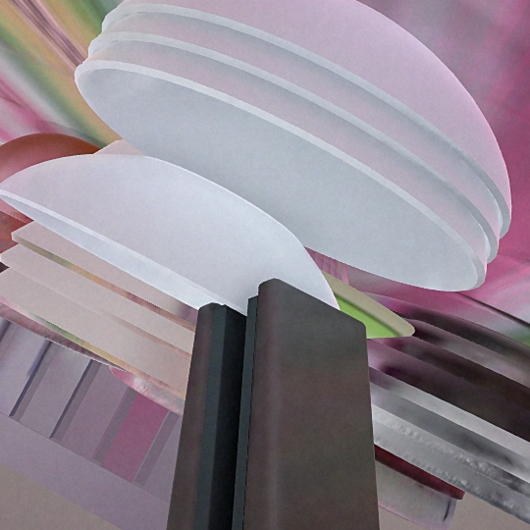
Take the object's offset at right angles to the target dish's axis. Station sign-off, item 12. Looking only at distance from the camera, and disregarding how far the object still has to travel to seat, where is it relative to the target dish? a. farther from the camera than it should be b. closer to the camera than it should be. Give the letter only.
a
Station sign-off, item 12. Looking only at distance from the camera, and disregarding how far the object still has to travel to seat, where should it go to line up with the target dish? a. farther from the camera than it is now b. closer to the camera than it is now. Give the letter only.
b
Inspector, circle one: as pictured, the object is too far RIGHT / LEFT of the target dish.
Left
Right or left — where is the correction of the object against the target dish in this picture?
Right
